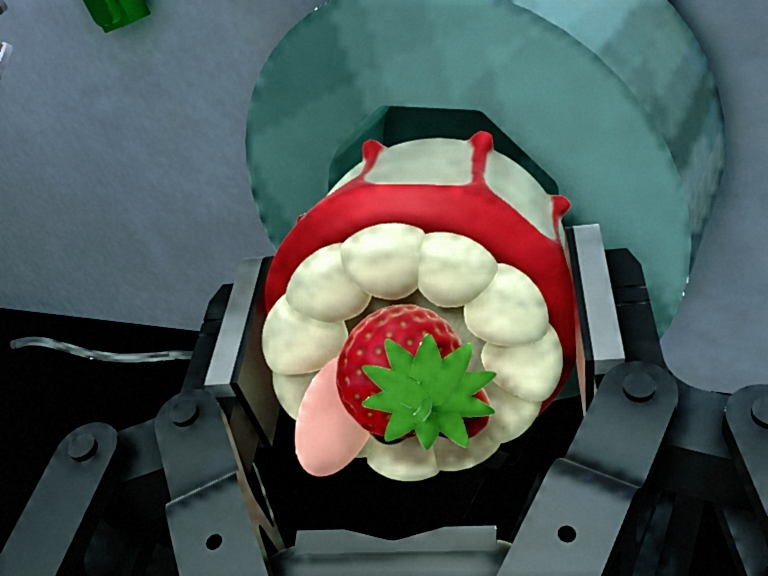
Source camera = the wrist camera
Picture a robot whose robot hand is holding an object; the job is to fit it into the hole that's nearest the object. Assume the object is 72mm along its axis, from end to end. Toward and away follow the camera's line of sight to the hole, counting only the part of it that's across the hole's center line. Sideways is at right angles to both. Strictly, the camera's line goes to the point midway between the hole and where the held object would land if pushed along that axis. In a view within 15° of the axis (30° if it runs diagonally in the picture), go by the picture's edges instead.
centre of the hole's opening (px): (439, 227)
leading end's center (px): (433, 268)
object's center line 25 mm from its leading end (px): (423, 321)
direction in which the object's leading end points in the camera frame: [0.14, -0.48, 0.87]
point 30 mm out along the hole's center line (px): (388, 292)
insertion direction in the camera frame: [0.46, -0.57, 0.68]
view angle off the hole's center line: 41.3°
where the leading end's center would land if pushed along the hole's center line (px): (466, 224)
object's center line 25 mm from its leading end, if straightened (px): (385, 331)
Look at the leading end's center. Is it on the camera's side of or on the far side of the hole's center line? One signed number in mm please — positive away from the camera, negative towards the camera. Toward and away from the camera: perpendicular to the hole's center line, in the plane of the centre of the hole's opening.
-6.2
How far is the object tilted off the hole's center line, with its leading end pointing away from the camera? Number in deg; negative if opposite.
19.1
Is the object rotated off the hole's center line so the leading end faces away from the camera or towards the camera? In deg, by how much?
19.1° away
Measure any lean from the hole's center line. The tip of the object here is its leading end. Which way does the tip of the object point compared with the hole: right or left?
Left
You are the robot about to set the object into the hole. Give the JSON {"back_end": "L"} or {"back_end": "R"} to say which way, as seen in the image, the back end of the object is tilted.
{"back_end": "R"}
